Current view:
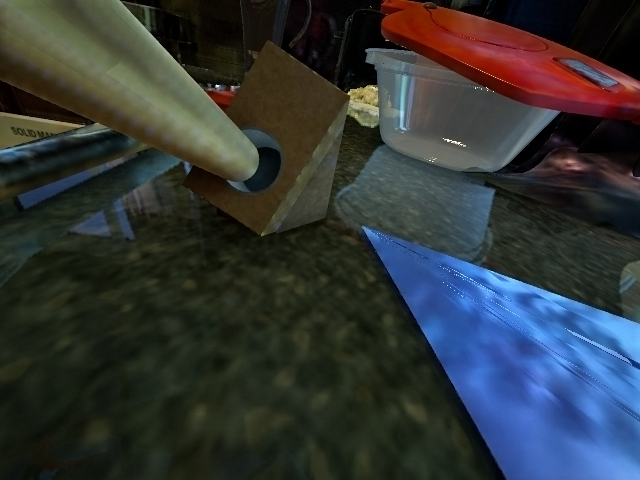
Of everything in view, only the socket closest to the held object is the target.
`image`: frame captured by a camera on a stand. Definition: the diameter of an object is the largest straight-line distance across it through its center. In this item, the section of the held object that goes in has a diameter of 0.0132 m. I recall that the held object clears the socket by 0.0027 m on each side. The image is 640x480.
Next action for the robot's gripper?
Shift the held object 3.0 mm right. Then push it straight in.
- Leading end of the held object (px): [238, 160]
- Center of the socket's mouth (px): [250, 161]
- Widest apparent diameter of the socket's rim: 63 px
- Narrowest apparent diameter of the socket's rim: 60 px
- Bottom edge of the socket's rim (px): [251, 192]
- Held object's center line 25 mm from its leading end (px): [196, 132]
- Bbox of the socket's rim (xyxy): [220, 129, 280, 192]
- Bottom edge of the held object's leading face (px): [239, 182]
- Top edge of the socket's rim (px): [249, 129]
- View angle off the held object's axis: 22 degrees
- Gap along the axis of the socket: 1.8 mm
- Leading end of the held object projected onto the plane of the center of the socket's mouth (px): [240, 161]
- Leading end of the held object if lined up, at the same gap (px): [248, 159]
